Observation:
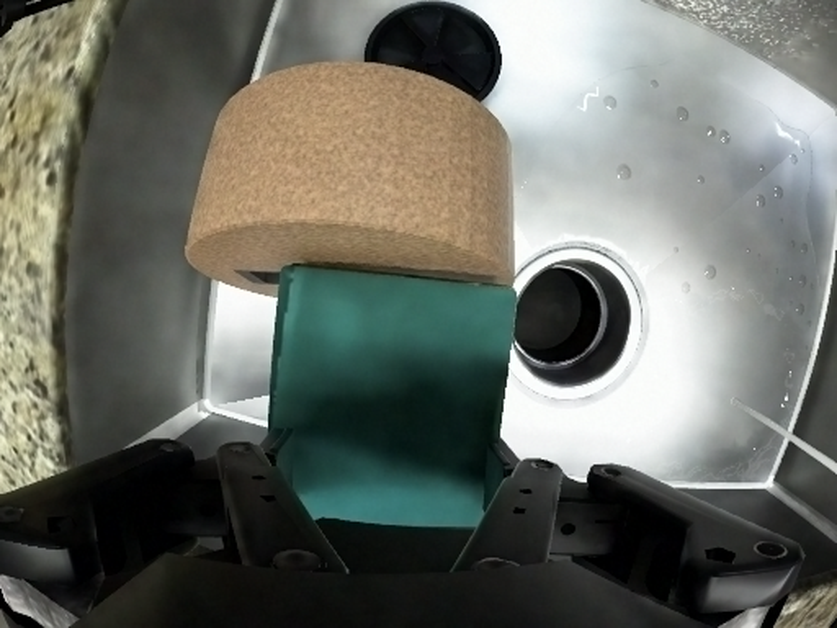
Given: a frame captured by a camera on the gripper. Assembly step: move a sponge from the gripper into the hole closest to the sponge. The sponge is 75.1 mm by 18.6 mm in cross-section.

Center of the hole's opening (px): (348, 281)
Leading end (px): (401, 274)
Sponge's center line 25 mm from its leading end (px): (393, 351)
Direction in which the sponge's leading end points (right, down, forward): [0.10, -0.99, 0.01]
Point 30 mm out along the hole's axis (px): (341, 359)
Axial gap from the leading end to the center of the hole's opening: 2.9 mm
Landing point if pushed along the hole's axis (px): (402, 265)
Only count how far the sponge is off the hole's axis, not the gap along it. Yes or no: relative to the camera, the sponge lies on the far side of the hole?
No
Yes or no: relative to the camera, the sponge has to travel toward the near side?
No
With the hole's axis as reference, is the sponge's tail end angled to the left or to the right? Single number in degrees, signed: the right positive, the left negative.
-2
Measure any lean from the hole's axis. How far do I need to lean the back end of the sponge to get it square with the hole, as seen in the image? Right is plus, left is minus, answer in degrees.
2°
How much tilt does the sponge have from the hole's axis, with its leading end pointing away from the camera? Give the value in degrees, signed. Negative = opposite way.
-9
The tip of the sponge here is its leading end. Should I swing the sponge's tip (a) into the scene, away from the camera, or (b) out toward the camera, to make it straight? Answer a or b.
a
